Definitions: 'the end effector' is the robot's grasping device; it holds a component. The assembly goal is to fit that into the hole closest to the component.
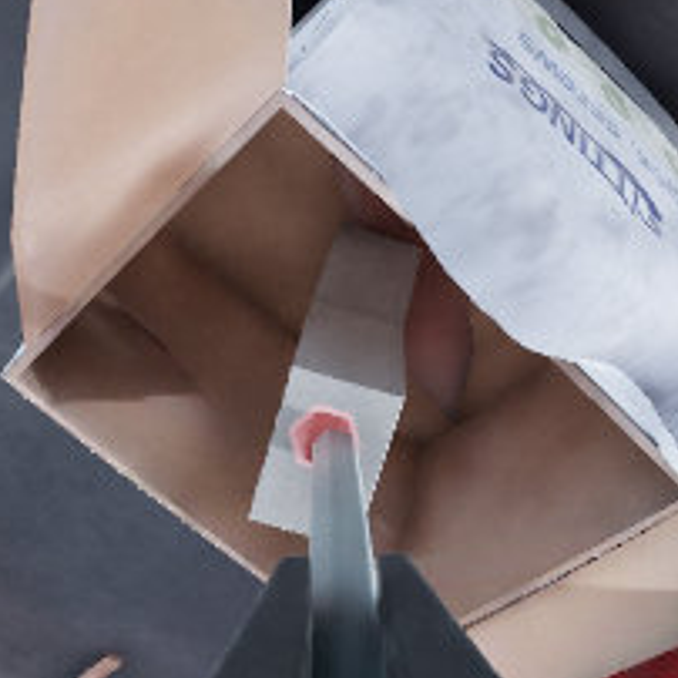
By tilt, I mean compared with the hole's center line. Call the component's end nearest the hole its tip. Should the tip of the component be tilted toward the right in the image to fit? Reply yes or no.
yes

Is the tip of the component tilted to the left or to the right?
The tip is tilted to the left.

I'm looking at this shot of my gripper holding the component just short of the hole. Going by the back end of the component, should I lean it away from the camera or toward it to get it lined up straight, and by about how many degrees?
Away from the camera, 9°

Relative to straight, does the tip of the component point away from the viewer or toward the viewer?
away

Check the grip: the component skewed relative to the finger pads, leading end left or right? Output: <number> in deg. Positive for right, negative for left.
0

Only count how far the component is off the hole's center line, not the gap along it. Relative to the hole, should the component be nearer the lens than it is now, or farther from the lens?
Nearer
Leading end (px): (335, 450)
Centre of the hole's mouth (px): (324, 439)
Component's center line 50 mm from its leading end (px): (340, 537)
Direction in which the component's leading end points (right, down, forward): [0.01, -0.13, 0.99]
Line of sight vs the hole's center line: 22 degrees
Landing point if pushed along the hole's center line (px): (335, 447)
